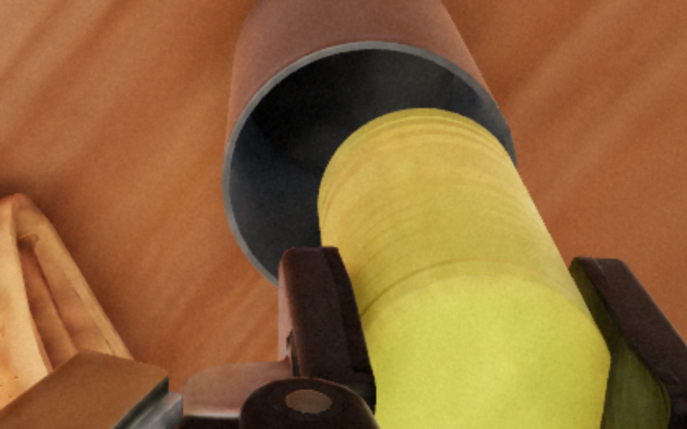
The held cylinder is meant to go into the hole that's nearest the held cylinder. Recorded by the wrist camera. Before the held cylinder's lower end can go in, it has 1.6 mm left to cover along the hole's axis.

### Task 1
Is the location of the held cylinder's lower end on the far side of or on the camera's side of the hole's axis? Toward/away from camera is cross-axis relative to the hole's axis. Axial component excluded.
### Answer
far side
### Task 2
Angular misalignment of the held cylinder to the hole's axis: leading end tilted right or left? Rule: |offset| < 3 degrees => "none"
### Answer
none
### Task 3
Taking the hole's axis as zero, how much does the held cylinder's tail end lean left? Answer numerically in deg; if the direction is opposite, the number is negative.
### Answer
-1
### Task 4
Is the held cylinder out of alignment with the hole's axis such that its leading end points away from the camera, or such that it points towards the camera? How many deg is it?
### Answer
away, 1 degree
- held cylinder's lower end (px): [417, 202]
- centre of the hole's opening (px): [368, 183]
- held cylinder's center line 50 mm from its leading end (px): [465, 358]
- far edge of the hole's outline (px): [397, 306]
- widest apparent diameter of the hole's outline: 280 px
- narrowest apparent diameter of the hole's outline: 258 px
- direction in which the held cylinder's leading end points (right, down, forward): [0.07, -0.36, 0.93]
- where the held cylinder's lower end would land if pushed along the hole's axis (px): [416, 198]
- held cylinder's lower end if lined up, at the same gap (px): [368, 187]
